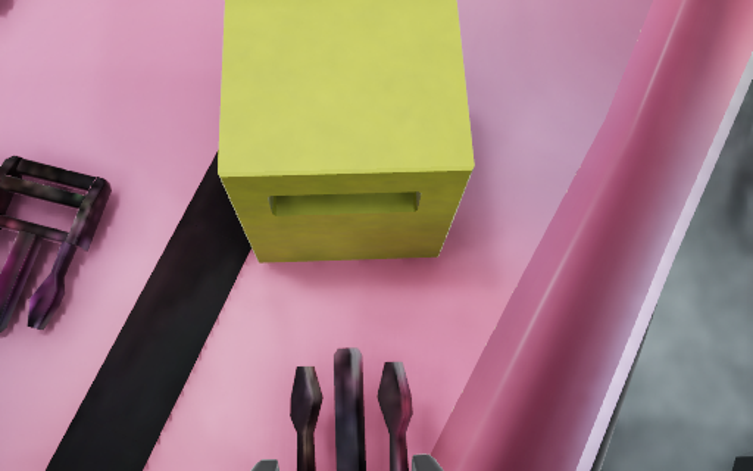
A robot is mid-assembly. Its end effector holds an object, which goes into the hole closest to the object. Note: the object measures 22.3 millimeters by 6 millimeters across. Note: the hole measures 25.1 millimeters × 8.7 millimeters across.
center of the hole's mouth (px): [345, 204]
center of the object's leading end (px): [347, 348]
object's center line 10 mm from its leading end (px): [349, 410]
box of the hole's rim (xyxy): [266, 191, 422, 216]
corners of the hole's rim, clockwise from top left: [266, 196], [422, 191], [417, 211], [273, 216]
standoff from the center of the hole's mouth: 23 mm
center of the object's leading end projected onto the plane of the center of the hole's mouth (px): [343, 220]
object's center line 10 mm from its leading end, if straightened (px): [349, 409]
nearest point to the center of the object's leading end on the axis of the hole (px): [349, 339]
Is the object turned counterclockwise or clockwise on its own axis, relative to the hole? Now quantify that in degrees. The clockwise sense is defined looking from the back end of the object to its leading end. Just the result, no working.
27° counterclockwise
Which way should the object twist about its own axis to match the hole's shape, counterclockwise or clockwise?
clockwise
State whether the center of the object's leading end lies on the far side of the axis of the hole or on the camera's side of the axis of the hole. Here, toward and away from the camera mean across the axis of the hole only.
far side
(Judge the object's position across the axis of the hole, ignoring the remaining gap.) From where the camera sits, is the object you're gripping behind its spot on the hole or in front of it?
Behind
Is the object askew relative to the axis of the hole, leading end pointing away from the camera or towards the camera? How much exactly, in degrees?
7° towards
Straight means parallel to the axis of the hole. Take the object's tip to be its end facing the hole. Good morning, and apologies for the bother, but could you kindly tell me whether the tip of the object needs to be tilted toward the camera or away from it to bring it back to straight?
Away
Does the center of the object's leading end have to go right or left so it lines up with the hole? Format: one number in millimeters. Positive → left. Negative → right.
0
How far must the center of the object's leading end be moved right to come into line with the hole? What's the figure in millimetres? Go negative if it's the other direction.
0
